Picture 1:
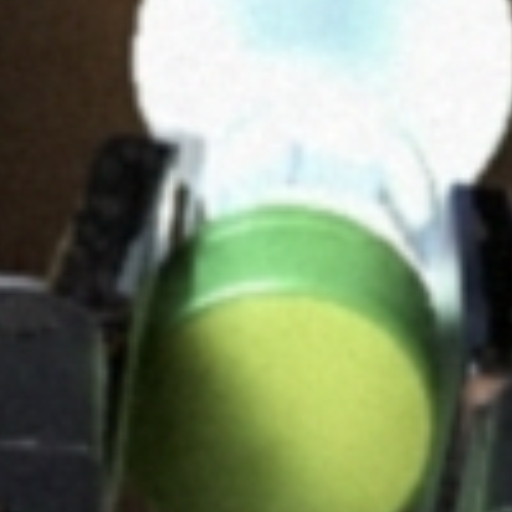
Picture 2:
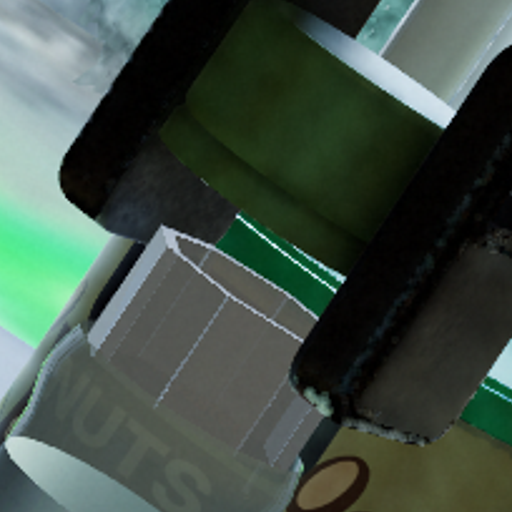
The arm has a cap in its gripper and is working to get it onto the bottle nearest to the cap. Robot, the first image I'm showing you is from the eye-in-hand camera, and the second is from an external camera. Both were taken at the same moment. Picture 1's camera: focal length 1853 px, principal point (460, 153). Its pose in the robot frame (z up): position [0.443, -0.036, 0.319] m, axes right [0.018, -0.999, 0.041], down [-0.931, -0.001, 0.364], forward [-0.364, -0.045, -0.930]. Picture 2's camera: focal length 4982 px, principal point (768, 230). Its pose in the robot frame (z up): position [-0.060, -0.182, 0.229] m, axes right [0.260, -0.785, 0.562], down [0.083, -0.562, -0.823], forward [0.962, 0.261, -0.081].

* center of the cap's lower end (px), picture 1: (287, 343)
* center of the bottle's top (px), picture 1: (309, 293)
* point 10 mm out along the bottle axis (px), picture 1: (305, 342)
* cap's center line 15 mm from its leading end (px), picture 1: (280, 425)
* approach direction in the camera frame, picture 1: [-0.04, -0.36, 0.93]
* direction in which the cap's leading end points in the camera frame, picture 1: [-0.05, -0.35, 0.93]
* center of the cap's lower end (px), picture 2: (283, 217)
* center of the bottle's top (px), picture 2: (259, 295)
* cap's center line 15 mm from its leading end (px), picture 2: (376, 82)
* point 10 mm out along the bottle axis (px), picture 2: (320, 205)
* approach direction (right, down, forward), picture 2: [-0.56, 0.82, 0.08]
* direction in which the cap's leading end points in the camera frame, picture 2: [-0.57, 0.82, 0.07]
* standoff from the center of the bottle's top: 7.3 mm
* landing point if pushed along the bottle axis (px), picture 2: (239, 283)
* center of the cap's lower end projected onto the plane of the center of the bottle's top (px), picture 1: (291, 308)

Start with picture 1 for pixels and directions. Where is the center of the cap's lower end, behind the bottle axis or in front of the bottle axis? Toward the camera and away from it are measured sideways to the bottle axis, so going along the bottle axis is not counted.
behind

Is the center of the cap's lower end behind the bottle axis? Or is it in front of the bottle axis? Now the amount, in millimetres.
behind, 1.7 mm

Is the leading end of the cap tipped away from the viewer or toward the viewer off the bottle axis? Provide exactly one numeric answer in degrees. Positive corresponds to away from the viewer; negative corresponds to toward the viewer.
1

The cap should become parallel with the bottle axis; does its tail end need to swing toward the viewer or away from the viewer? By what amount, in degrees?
away, 1°
